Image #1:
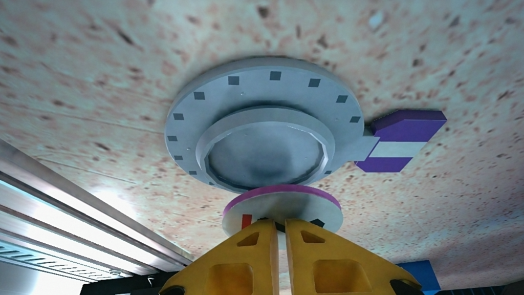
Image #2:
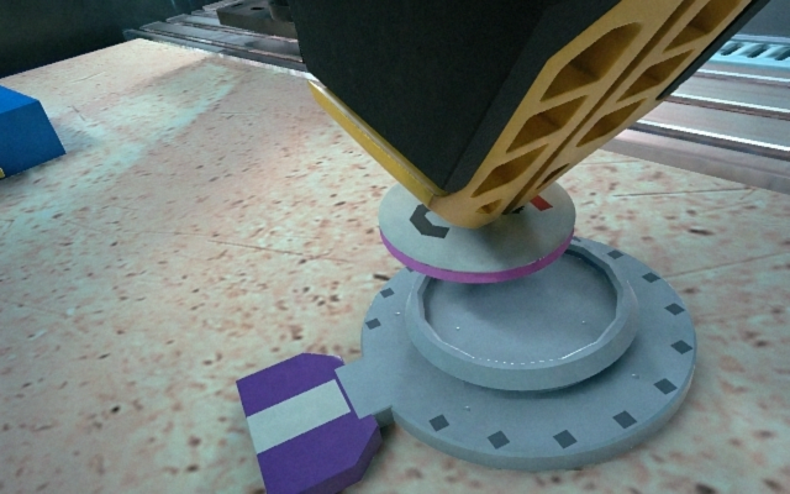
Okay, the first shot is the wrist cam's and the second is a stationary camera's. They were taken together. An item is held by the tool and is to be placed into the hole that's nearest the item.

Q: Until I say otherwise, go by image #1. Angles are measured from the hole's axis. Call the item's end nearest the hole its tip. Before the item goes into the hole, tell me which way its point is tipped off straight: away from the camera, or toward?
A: Away
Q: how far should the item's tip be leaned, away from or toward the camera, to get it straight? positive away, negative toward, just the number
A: -6°
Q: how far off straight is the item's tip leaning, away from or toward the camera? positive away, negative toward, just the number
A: +6°
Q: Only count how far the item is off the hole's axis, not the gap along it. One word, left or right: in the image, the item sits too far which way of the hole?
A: right
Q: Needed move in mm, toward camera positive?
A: 7.7 mm
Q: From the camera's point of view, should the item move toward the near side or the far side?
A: Toward the near side.
